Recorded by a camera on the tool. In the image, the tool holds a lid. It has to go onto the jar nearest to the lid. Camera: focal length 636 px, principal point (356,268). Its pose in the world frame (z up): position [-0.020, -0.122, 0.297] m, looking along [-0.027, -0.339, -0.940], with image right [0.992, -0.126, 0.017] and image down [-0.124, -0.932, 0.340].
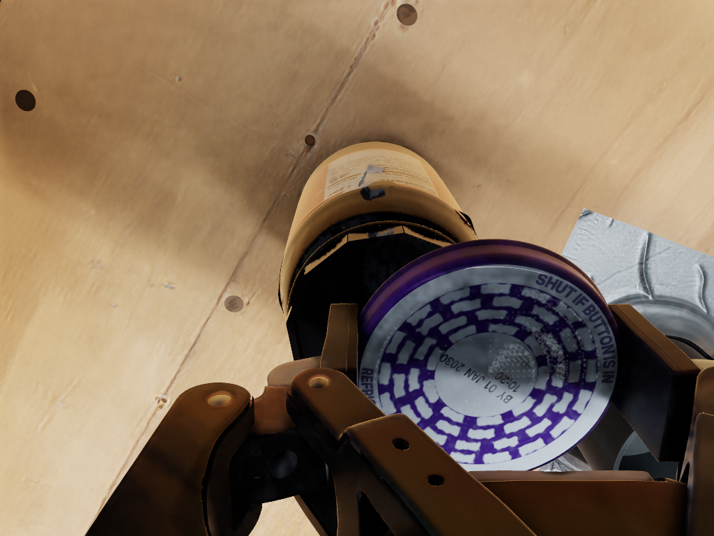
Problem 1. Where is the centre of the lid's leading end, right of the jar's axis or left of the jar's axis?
right
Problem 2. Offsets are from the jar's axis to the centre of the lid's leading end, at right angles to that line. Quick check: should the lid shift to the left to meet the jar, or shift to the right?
It should shift to the left.
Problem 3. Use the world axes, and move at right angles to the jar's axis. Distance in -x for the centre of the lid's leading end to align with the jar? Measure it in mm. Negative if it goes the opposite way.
21.6
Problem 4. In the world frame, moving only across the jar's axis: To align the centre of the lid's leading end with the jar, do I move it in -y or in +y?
-y
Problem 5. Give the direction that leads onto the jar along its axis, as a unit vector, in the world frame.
[0.00, 0.00, -1.00]
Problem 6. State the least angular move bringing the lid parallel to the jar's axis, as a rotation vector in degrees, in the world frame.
[-6, 1, 0]
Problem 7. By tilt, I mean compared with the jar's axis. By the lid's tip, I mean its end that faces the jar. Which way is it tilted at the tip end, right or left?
right
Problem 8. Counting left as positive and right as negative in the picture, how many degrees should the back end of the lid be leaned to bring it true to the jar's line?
-2°
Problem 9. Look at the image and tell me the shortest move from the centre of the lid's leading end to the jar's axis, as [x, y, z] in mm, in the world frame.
[-21.6, -0.9, 0.0]
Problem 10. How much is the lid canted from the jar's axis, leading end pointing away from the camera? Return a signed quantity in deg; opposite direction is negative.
-5
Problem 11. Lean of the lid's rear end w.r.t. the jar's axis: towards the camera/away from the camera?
away
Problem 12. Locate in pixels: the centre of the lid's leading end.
(480,359)
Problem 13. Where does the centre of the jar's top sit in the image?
(390,332)
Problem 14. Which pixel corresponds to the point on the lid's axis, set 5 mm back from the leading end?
(484,370)
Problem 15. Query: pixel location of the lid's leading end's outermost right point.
(612,326)
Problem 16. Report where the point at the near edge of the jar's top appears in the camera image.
(361,237)
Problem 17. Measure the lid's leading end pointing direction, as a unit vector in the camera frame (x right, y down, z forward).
[-0.01, -0.43, 0.90]
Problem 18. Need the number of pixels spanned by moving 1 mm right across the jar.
3.4
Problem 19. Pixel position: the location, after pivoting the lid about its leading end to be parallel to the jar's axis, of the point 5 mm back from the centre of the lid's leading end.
(484,368)
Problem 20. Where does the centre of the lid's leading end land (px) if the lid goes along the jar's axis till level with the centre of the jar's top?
(464,320)
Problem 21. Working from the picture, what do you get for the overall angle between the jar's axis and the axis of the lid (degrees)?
6 degrees
